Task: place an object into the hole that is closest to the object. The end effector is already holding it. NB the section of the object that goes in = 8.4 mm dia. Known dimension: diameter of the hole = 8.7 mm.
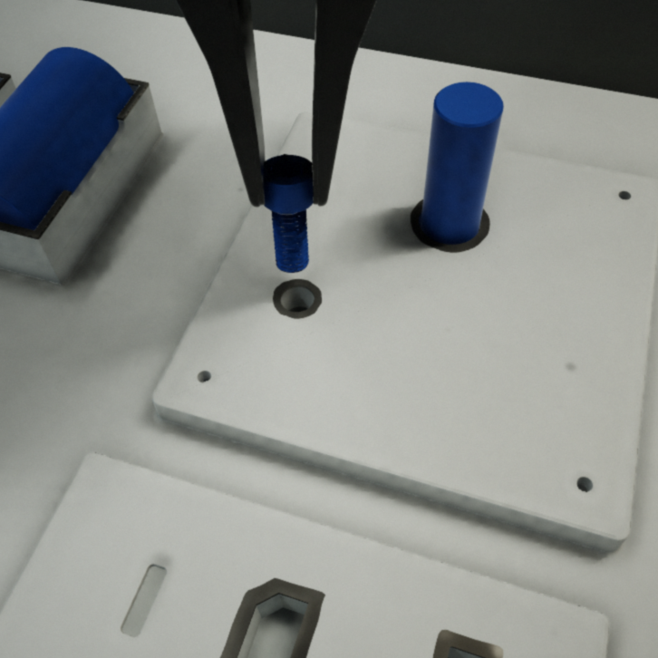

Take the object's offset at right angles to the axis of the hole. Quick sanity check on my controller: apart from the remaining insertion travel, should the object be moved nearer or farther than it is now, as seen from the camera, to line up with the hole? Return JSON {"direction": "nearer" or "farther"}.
{"direction": "nearer"}

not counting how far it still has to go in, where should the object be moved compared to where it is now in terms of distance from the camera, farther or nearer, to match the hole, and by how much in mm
nearer, 4 mm

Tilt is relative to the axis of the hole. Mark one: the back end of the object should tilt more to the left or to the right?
left

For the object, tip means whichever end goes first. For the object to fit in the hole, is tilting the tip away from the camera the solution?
Yes

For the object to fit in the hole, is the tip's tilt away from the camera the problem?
No
